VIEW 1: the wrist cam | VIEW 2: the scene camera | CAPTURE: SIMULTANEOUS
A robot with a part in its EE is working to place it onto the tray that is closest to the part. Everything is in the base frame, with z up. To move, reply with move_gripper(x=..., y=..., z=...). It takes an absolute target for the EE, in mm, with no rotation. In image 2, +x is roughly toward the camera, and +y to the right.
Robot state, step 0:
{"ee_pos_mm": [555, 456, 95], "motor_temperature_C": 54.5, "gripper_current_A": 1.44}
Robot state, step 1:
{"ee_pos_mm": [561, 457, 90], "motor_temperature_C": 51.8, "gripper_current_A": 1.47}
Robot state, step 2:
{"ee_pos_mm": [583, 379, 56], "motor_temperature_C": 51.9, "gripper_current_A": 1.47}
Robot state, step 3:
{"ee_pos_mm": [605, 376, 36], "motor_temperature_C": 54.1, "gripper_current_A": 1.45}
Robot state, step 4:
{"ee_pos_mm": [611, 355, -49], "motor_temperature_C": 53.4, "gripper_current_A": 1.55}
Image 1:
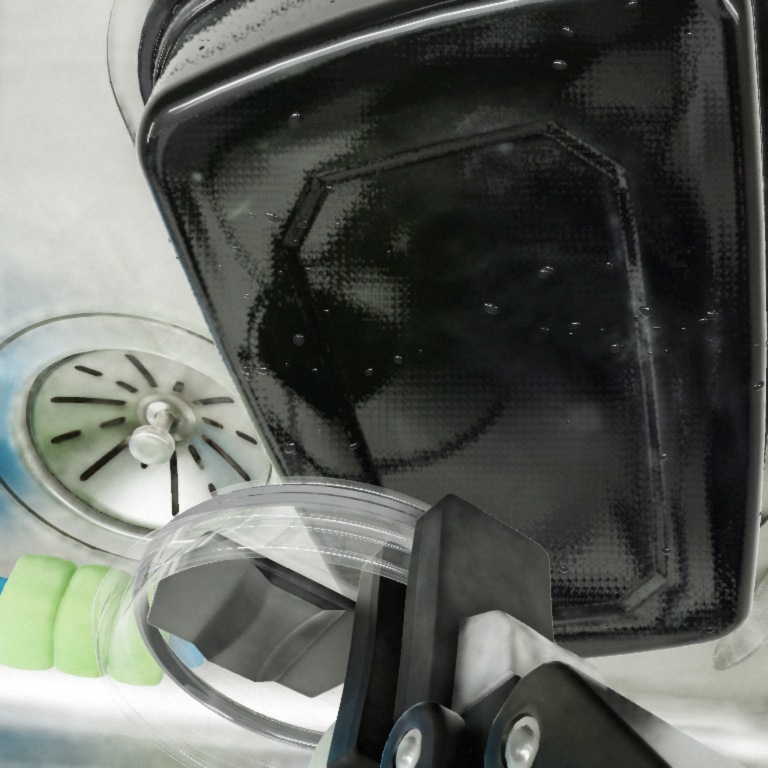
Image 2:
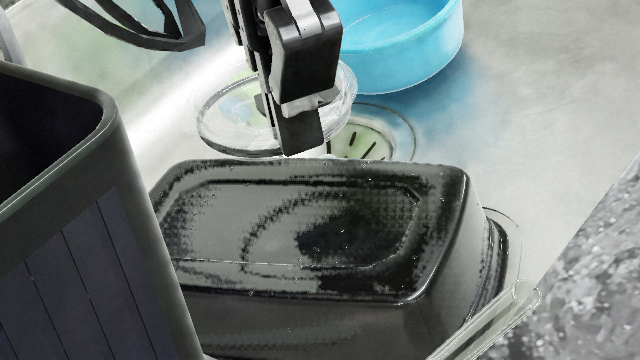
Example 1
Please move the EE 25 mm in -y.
move_gripper(x=611, y=330, z=-49)

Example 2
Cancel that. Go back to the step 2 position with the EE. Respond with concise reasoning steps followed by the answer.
Now at [611, 355, -49]
Move by [-28, 24, 105]
x: 611 - 28 = 583
y: 355 + 24 = 379
z: -49 + 105 = 56
So: move_gripper(x=583, y=379, z=56)

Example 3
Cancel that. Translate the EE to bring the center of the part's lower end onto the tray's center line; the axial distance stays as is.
move_gripper(x=650, y=350, z=-49)
